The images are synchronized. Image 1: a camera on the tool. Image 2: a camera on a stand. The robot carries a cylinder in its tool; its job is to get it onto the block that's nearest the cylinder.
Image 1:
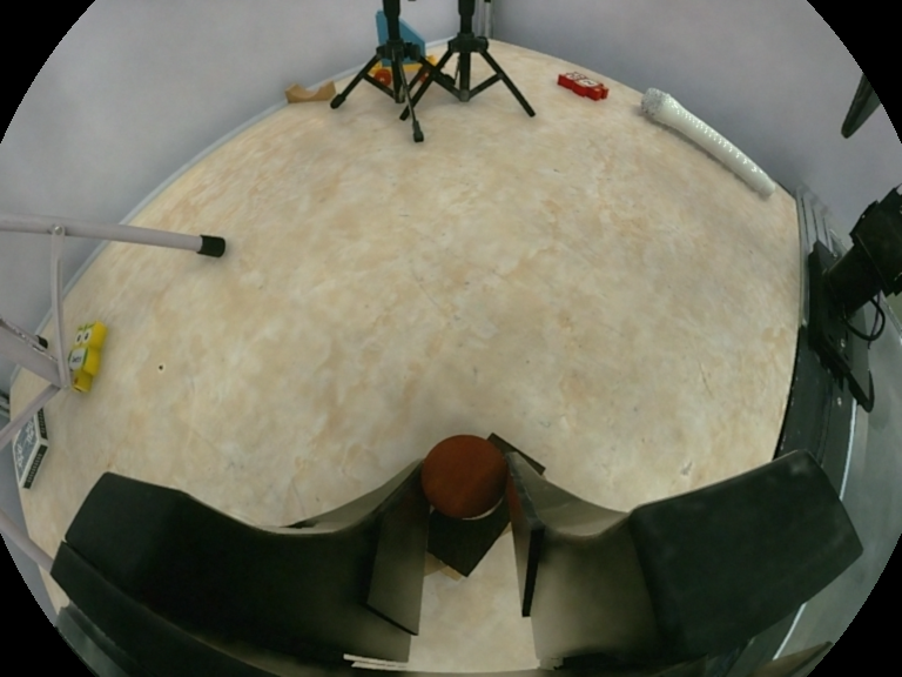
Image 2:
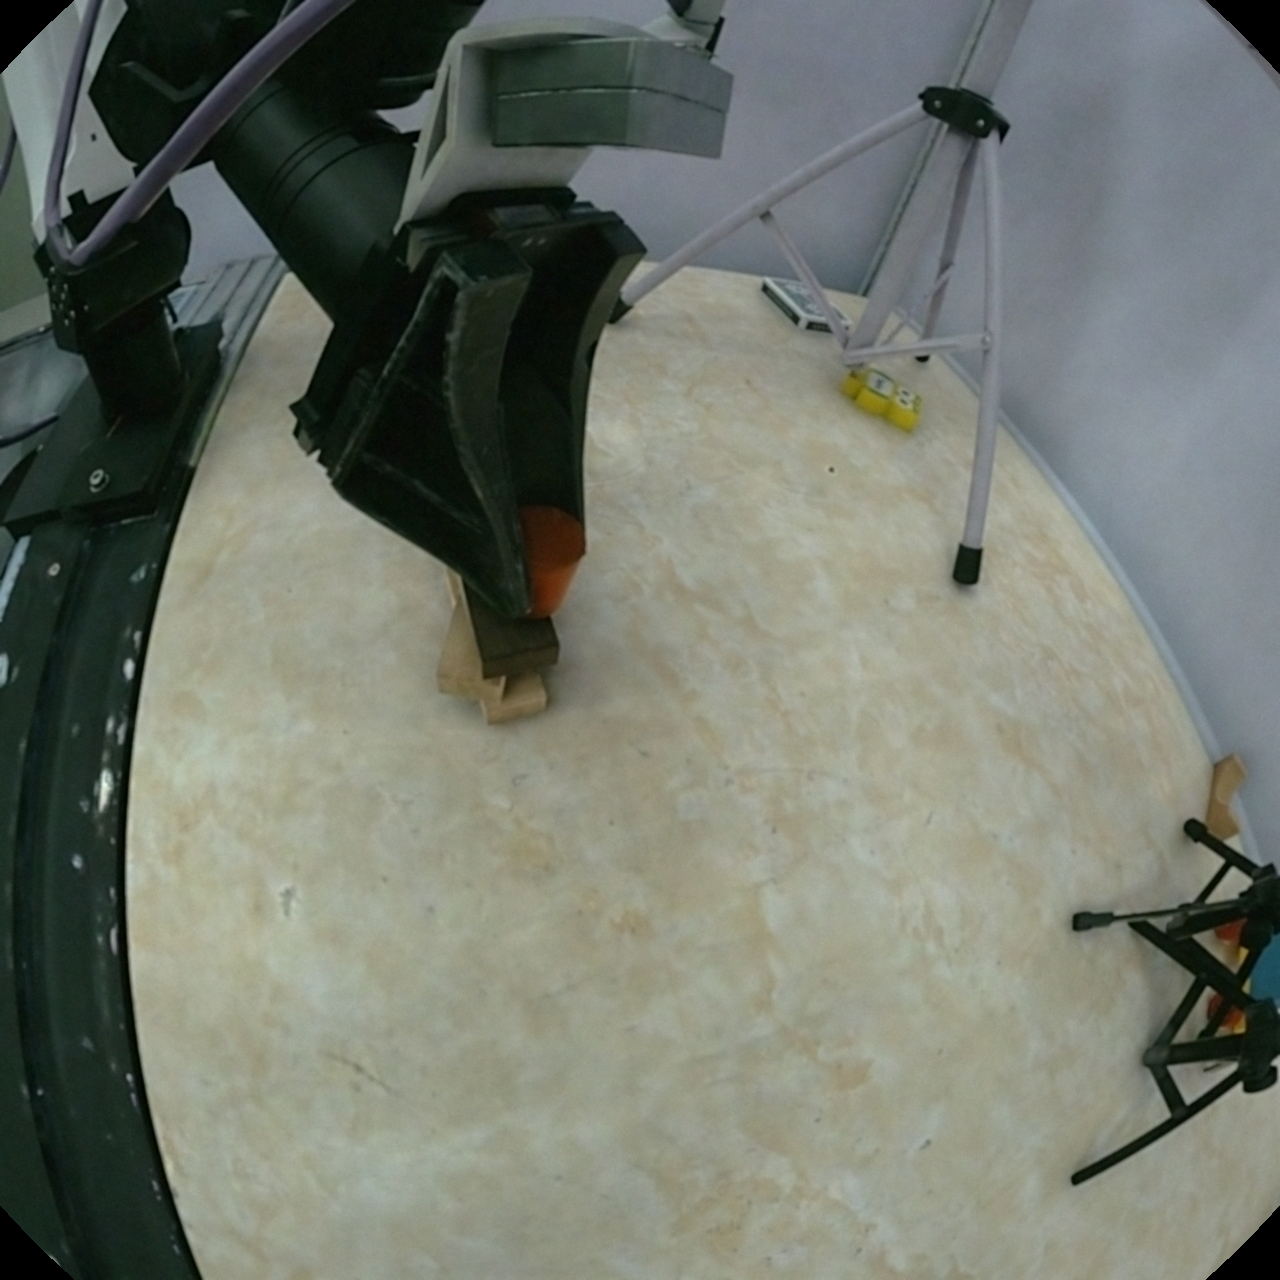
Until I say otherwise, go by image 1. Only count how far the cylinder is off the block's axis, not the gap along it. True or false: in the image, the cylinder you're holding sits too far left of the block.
True

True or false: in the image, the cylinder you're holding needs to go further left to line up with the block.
False

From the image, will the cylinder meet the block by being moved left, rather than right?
No

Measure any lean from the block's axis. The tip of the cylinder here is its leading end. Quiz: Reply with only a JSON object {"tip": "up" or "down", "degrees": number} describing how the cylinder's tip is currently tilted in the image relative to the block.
{"tip": "down", "degrees": 5.8}

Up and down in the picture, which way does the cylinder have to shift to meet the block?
Down

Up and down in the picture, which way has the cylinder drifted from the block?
Up

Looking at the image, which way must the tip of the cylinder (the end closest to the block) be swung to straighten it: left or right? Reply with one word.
left

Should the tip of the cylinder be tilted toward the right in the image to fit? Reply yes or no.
no
